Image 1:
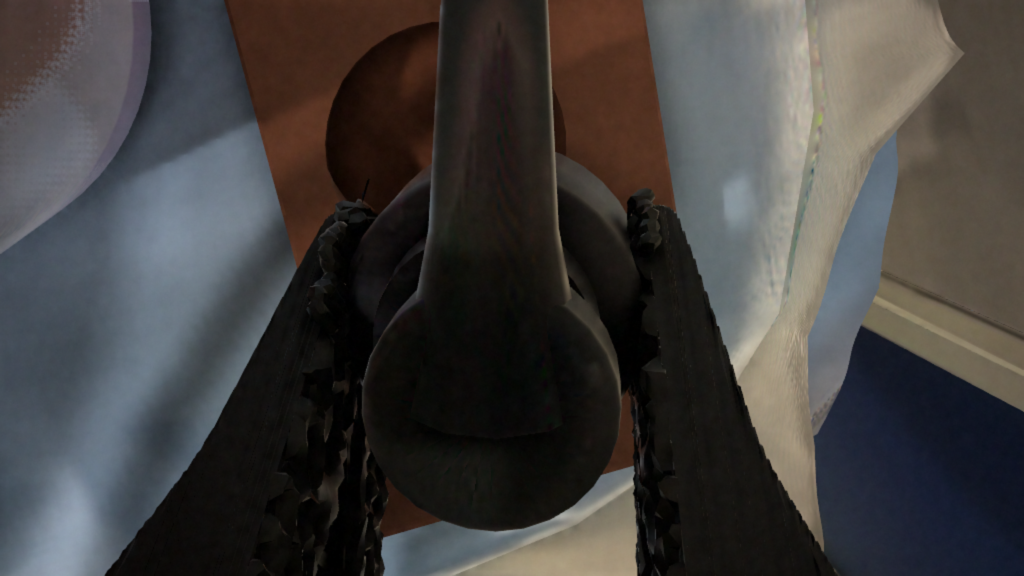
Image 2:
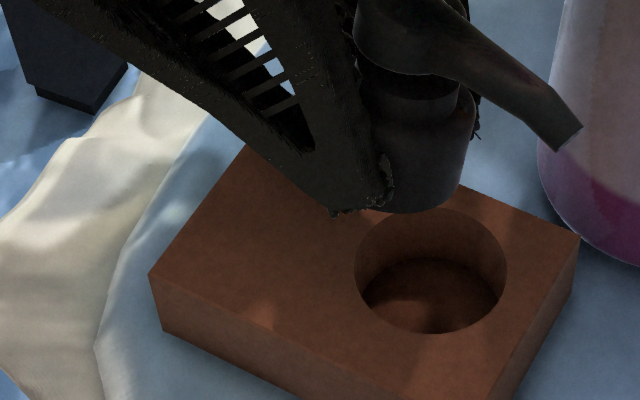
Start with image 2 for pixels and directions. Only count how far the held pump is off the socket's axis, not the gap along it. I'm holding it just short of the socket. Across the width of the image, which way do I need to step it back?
To the right.
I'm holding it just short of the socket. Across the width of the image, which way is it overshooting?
To the left.
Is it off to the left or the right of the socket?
left
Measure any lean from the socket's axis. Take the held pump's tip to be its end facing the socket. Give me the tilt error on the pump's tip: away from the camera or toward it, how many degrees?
Toward the camera, 12°
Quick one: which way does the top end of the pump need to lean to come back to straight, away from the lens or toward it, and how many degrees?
Toward the lens, 12°
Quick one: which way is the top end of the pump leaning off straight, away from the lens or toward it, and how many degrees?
Away from the lens, 12°
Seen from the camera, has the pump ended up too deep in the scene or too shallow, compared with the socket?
Too deep
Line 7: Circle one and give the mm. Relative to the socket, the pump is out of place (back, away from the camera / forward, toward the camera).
Back, away from the camera, 5.5 mm
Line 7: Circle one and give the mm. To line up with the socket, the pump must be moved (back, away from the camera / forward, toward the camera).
Forward, toward the camera, 5.5 mm
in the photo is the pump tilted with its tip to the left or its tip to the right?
left
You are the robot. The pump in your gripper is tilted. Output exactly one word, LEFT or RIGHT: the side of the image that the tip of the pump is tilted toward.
LEFT
